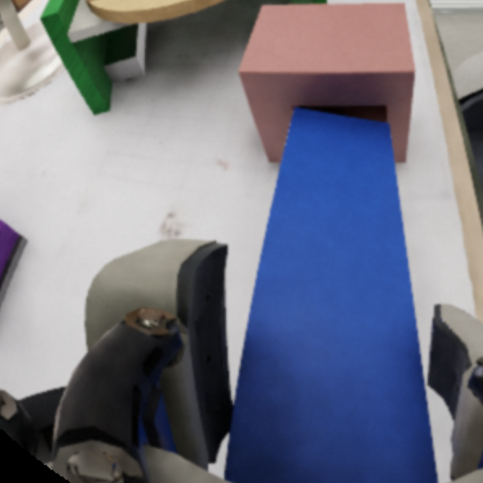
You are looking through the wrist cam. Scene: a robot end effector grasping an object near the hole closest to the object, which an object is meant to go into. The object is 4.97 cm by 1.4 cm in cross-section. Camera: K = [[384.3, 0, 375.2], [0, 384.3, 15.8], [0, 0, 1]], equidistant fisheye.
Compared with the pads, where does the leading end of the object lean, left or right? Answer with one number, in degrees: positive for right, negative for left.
0
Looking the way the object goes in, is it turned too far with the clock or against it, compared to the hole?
With it
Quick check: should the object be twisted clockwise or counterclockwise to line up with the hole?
counterclockwise
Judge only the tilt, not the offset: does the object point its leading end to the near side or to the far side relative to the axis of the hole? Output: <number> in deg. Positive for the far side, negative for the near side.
+15
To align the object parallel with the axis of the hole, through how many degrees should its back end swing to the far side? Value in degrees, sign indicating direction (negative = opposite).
+15
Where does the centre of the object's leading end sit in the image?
(340, 126)
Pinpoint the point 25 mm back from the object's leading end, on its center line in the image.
(338, 157)
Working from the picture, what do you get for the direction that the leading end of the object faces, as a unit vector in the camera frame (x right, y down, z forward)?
[-0.05, -0.34, 0.94]
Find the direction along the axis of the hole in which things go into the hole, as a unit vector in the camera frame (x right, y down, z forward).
[-0.03, -0.57, 0.82]
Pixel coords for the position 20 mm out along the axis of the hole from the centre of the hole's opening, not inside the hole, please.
(338, 145)
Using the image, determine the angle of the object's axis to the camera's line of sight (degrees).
36°
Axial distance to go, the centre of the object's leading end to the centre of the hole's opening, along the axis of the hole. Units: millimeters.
7 mm
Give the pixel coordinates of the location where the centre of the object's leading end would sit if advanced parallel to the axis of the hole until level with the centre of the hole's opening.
(340, 115)
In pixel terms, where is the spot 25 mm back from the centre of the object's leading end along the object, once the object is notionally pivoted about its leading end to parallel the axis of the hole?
(338, 165)
